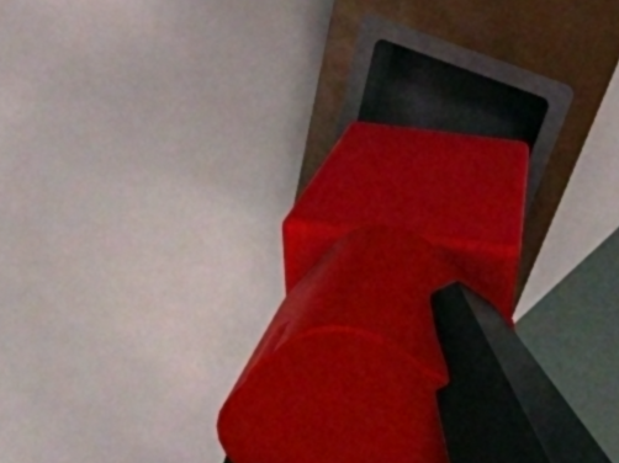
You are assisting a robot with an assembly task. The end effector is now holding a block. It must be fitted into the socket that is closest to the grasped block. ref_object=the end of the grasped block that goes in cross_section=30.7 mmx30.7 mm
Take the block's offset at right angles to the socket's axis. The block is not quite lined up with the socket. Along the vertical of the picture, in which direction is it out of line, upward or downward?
Downward
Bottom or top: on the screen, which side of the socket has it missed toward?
bottom
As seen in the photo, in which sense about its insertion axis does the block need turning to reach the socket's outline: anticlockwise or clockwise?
clockwise
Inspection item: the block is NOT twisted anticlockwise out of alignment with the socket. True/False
False
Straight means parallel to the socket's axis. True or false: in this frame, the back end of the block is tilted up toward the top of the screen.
False
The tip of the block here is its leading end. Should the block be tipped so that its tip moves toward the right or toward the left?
Its tip should move toward the right.
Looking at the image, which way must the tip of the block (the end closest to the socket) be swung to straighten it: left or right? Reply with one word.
right
